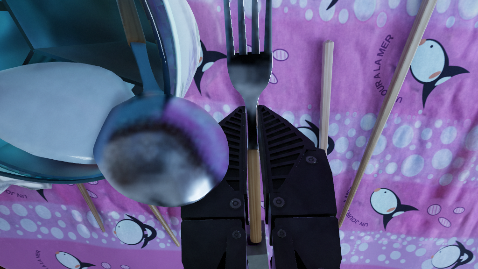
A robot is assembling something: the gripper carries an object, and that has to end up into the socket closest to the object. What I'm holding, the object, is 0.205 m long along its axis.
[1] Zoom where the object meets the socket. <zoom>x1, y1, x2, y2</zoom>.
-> <zoom>210, 169, 310, 269</zoom>
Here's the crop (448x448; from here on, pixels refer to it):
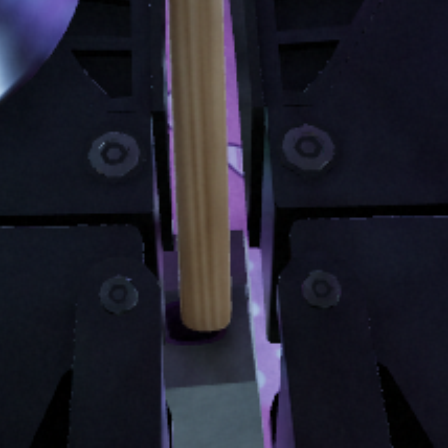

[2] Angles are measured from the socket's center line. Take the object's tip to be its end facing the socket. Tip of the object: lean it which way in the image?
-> Right

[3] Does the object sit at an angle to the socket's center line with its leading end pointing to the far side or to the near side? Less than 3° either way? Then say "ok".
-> near side

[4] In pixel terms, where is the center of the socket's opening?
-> (192, 321)

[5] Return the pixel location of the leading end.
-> (206, 321)

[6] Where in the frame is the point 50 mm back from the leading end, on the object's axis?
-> (200, 157)

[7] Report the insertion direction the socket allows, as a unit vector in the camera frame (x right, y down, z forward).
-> [0.13, 0.79, 0.61]

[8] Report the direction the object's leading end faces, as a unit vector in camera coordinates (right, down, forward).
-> [0.06, 0.84, 0.54]

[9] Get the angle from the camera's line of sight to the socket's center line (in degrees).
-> 27°

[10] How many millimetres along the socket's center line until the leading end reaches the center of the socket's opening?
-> 0.5 mm

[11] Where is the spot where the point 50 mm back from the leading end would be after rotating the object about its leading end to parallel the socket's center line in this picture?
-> (183, 180)

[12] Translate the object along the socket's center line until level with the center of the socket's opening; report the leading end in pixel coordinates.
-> (206, 322)
